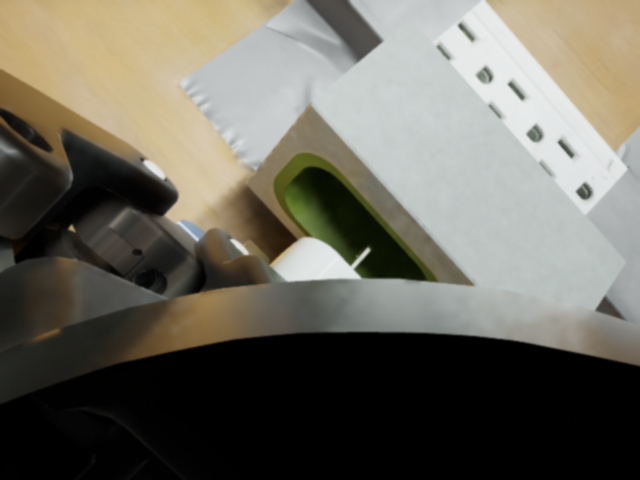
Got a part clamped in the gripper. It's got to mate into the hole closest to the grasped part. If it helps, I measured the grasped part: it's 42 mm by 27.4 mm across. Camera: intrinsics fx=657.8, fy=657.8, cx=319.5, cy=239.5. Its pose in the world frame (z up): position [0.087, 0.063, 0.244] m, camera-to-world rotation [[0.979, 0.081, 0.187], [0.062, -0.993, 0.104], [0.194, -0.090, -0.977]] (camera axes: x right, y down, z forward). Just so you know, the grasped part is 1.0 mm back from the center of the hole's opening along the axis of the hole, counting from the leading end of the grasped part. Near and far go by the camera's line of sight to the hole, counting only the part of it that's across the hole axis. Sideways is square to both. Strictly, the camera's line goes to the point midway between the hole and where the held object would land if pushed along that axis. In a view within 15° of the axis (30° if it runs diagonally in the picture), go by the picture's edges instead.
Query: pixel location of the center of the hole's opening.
(353, 241)

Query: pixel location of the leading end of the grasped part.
(384, 265)

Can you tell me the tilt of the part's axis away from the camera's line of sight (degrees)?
56°

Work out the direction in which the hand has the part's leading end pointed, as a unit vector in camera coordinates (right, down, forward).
[0.60, -0.61, 0.52]

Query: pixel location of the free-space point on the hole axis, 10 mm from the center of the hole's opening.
(330, 264)

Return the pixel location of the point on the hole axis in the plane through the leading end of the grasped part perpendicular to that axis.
(350, 243)

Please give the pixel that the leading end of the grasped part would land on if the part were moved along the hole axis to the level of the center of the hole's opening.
(386, 262)

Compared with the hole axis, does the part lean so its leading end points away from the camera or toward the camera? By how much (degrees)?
Away, 4°

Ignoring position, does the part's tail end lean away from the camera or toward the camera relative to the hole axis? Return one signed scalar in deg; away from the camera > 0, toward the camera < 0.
-4

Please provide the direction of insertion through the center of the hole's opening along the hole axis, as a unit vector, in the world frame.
[0.65, 0.71, -0.27]

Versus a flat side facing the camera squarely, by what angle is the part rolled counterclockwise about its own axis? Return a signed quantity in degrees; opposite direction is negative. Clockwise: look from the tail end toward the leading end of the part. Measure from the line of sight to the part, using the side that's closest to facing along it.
-11

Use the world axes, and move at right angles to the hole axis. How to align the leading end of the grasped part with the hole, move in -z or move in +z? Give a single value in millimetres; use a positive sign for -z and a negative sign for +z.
+5.3

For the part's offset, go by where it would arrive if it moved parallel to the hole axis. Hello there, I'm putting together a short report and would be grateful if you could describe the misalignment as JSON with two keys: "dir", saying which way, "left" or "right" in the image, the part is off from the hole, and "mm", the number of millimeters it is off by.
{"dir": "right", "mm": 10.5}

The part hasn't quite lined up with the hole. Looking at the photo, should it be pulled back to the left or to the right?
It should be pulled back to the left.

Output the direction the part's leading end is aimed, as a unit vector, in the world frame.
[0.63, 0.69, -0.34]
